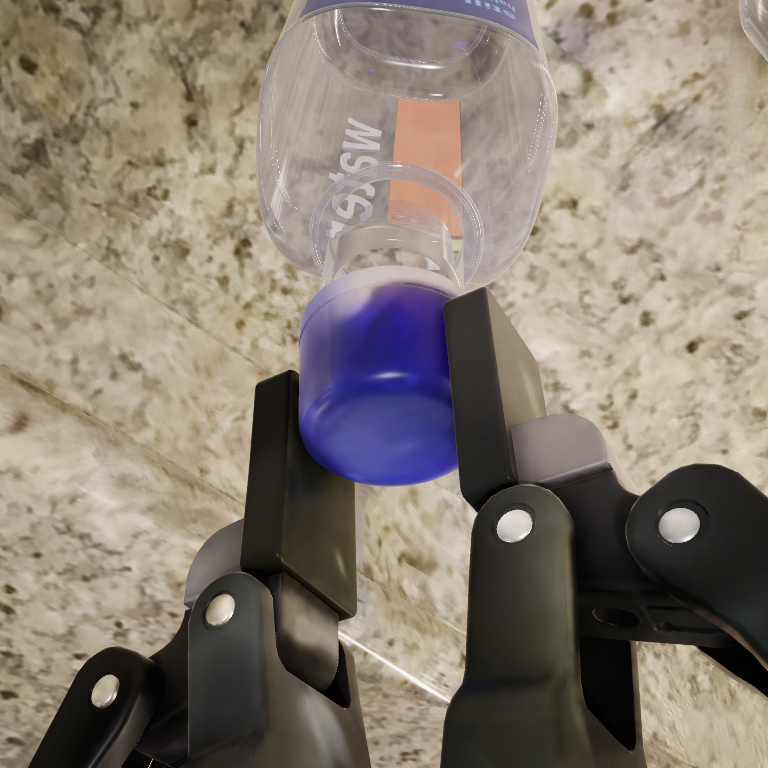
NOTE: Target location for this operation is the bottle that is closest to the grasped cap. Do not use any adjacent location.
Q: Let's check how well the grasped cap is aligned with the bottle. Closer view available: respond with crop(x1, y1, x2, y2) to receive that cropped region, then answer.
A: crop(210, 190, 530, 510)
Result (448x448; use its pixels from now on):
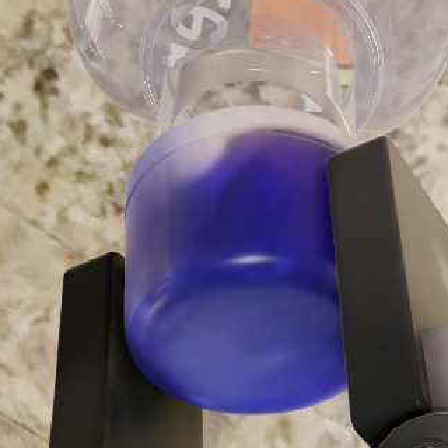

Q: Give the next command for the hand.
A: Tilt the grasped cap's back end 6° left and 9° to the near side, pivoting on its leading end. Move the grasped cap 2.9 mm to the near side. Then push it straight on.

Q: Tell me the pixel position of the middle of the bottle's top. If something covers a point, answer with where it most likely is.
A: (254, 155)

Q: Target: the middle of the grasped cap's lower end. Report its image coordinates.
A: (251, 198)

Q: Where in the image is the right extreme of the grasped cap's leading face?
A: (376, 198)

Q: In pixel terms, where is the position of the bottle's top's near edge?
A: (260, 66)

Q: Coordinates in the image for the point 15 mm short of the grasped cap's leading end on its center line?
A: (256, 292)

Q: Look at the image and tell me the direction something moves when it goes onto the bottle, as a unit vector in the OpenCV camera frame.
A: [0.05, -0.65, 0.76]

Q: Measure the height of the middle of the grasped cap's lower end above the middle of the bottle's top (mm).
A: 4.8

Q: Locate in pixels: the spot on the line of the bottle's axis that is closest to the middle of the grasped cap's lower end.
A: (252, 178)

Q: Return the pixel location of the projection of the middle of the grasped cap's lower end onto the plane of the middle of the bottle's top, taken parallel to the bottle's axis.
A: (253, 174)
